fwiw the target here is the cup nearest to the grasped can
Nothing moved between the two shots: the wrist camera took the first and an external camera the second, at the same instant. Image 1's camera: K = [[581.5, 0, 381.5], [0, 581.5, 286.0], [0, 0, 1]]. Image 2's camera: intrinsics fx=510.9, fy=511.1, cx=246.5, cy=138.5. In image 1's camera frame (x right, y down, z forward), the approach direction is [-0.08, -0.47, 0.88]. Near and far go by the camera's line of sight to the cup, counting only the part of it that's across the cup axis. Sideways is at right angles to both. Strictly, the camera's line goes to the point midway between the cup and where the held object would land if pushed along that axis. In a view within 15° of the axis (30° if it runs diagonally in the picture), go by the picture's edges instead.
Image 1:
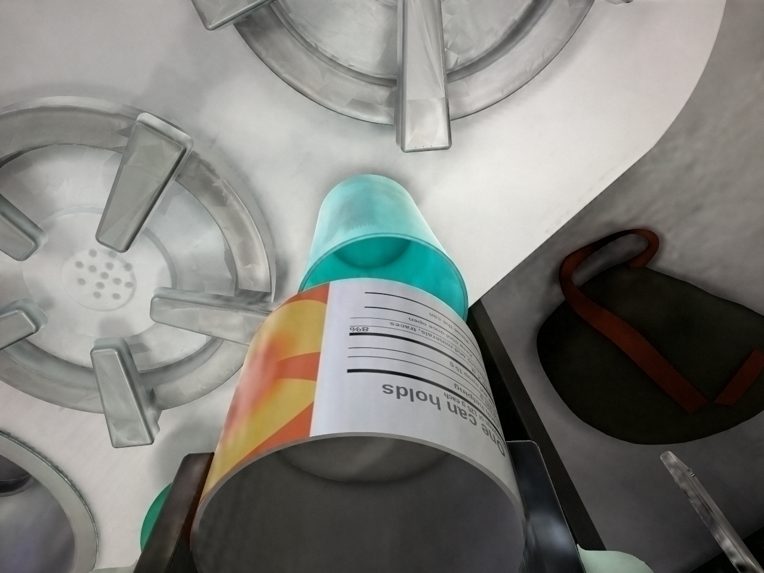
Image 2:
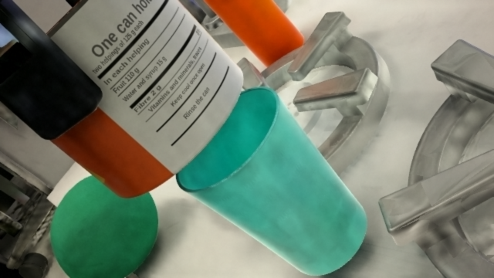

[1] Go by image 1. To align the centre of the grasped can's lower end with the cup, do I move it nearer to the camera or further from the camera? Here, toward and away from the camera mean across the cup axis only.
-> nearer
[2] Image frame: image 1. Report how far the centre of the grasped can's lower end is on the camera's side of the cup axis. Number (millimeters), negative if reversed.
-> -14.2
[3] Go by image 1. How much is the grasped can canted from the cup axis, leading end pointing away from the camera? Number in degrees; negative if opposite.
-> -0.6
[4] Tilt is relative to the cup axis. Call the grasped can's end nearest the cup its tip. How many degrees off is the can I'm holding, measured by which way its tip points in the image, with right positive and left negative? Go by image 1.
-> 4.0°
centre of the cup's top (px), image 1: (382, 314)
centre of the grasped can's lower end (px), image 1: (364, 379)
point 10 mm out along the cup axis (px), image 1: (385, 333)
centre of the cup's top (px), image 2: (224, 136)
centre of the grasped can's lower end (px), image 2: (178, 130)
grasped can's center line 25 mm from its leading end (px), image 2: (129, 83)
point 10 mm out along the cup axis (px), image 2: (206, 118)
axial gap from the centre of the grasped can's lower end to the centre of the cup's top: 9.6 mm
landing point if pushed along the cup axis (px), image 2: (195, 145)
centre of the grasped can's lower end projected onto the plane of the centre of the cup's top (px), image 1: (362, 358)
